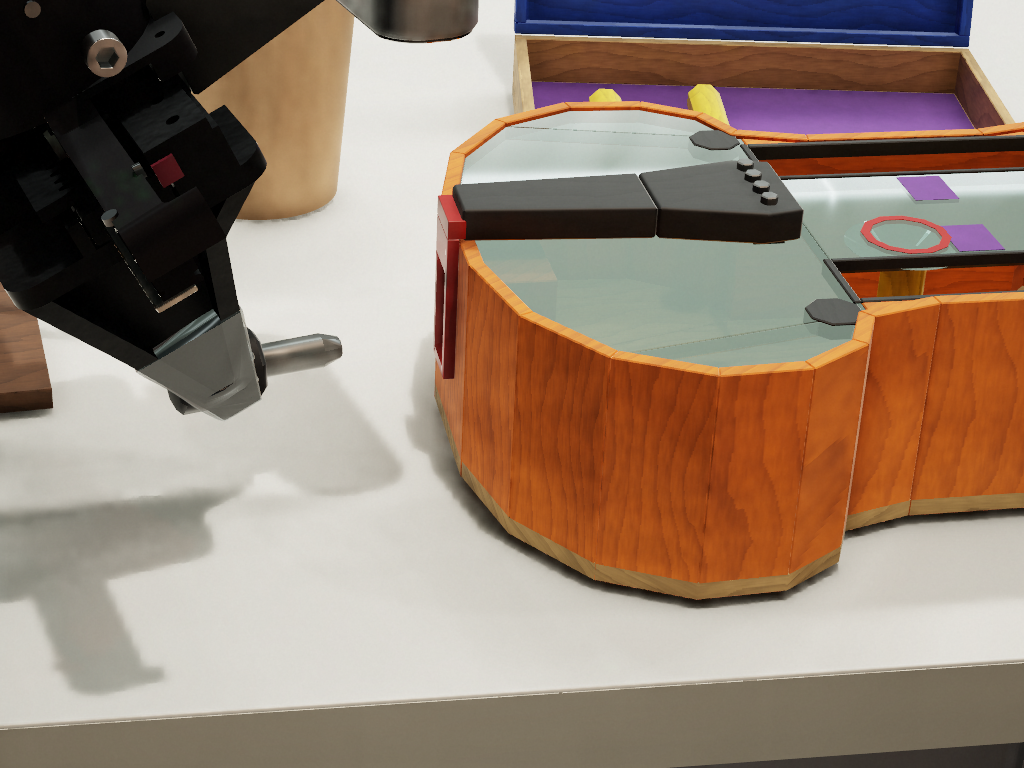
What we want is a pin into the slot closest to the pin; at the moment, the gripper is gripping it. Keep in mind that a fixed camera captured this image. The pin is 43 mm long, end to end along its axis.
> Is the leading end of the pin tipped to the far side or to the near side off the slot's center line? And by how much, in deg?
Far side, 10°
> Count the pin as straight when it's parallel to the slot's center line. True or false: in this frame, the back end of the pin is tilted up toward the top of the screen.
False
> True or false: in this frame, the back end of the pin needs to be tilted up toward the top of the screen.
True
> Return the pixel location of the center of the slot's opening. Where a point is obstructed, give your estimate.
[439, 309]
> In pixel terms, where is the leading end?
[339, 346]
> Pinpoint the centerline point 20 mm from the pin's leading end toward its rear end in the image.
[262, 361]
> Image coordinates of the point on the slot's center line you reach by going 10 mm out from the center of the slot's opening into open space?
[400, 311]
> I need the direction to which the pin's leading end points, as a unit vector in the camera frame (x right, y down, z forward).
[0.92, -0.19, 0.35]
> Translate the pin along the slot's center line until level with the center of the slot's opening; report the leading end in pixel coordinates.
[441, 340]
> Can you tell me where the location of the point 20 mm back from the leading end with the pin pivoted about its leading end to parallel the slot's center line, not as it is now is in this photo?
[258, 351]
